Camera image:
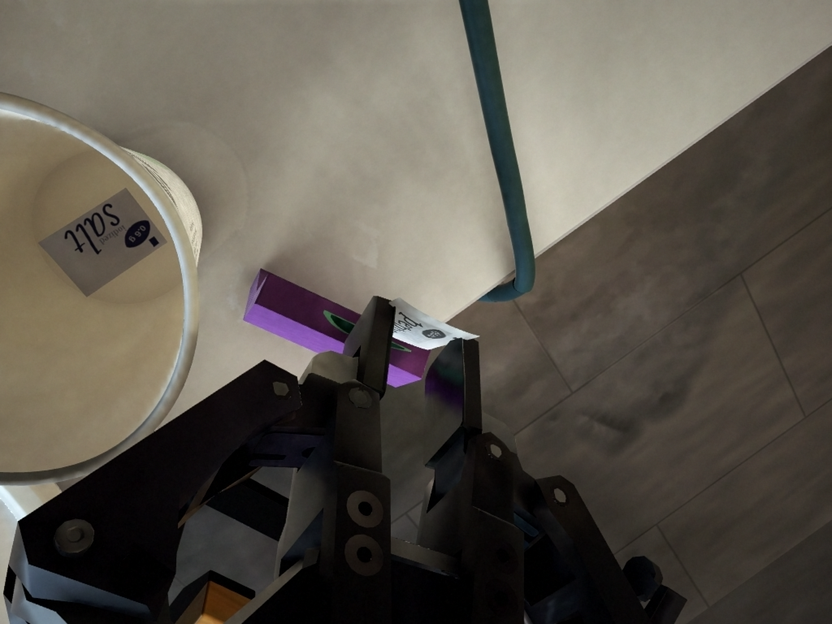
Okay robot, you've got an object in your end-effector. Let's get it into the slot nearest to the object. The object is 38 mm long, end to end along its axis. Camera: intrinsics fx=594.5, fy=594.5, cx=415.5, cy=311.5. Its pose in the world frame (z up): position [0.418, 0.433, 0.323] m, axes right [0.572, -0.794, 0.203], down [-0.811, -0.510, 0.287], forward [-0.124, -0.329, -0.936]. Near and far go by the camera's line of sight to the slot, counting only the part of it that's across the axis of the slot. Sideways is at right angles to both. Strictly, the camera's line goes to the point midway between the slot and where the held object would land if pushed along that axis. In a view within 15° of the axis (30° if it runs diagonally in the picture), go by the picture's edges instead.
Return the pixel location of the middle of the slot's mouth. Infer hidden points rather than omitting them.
x=366, y=336
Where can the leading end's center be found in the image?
x=393, y=335
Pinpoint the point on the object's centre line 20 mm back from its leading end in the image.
x=415, y=327
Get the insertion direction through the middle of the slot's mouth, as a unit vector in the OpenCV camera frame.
[-0.41, 0.23, 0.88]
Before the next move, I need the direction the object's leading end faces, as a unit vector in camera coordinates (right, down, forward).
[-0.38, 0.16, 0.91]
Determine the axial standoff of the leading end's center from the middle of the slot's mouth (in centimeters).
0.26
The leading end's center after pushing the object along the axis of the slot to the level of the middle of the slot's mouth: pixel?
x=390, y=337
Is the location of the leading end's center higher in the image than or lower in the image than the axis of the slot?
Lower
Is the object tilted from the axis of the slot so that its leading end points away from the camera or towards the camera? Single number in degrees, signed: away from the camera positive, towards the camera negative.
4
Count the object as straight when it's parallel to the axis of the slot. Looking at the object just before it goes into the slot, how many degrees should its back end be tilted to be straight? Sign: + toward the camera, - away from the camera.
-4°
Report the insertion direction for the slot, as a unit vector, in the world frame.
[-0.53, -0.09, -0.84]
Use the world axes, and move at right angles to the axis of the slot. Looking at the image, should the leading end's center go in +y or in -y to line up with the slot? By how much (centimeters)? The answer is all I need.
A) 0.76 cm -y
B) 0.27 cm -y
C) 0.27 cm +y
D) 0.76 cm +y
D
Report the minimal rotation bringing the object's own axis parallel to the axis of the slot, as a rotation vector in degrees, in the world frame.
[-1, 5, 0]
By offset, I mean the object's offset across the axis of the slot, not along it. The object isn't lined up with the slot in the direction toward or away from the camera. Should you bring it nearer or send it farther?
Nearer
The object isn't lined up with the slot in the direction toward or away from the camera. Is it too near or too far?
Too far
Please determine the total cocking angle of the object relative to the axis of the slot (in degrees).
5
